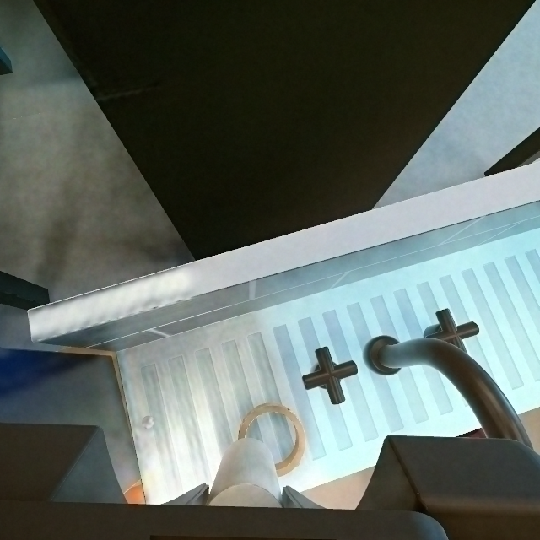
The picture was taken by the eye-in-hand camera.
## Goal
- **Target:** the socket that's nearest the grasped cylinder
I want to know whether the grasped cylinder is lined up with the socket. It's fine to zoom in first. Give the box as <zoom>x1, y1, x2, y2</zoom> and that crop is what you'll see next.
<zoom>140, 360, 320, 540</zoom>
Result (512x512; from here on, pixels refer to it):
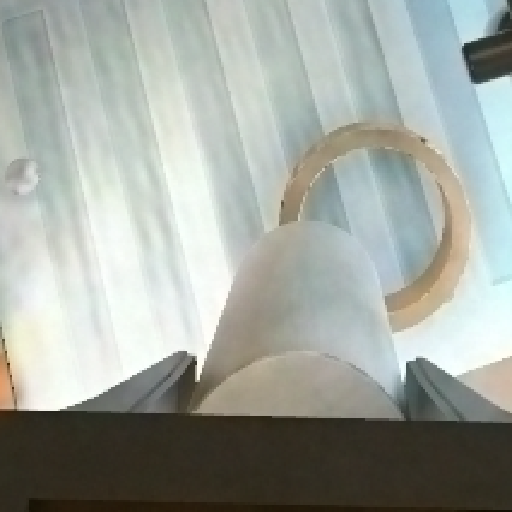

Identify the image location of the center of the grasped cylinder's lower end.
x=306, y=301

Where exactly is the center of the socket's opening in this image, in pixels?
x=376, y=229

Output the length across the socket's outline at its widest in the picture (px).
168

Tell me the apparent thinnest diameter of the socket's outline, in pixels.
153

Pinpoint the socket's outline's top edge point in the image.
x=375, y=146

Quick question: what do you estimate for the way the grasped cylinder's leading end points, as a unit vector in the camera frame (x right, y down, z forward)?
[-0.05, 0.27, 0.96]

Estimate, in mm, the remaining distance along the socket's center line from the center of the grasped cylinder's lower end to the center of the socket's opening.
Unclear from nearly end-on: roughly 0 to 19 mm. A look from the side would settle it.

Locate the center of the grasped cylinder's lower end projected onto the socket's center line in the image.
x=380, y=243

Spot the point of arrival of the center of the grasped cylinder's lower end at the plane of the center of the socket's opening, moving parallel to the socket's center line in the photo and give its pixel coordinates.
x=306, y=283

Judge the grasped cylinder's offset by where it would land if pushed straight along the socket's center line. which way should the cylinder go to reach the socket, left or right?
right

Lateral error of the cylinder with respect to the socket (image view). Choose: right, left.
Left

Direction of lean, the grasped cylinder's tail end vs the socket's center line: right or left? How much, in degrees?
1° left

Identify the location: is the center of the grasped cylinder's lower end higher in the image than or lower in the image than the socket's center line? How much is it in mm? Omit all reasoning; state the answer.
10 mm lower

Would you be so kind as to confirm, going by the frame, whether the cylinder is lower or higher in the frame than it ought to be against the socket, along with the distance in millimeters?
Lower, 10 mm
